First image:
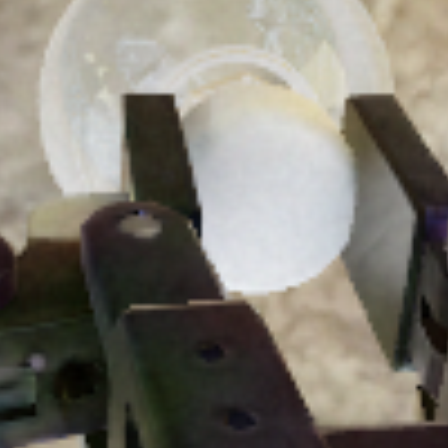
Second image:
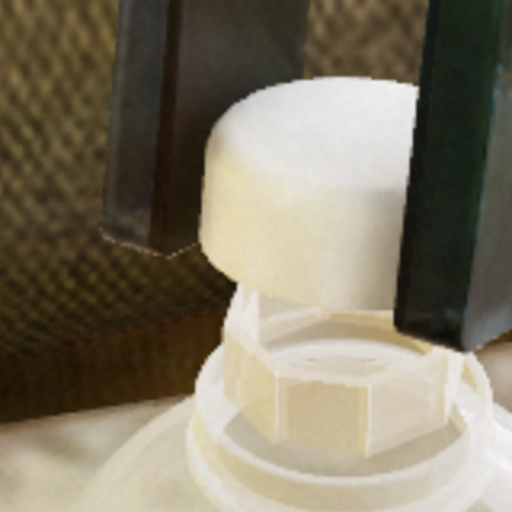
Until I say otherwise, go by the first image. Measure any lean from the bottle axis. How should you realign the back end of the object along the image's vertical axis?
Tilt it up
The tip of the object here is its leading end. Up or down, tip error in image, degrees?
Up 11°
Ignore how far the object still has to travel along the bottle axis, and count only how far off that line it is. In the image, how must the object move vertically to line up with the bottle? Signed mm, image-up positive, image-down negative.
+2 mm
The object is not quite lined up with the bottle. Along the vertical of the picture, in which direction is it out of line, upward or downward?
Downward
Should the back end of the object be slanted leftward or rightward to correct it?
It should be slanted leftward.
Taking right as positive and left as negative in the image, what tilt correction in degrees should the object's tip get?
4°
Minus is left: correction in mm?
-1 mm
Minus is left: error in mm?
1 mm
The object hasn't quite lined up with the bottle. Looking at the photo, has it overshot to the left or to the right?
It has overshot to the right.
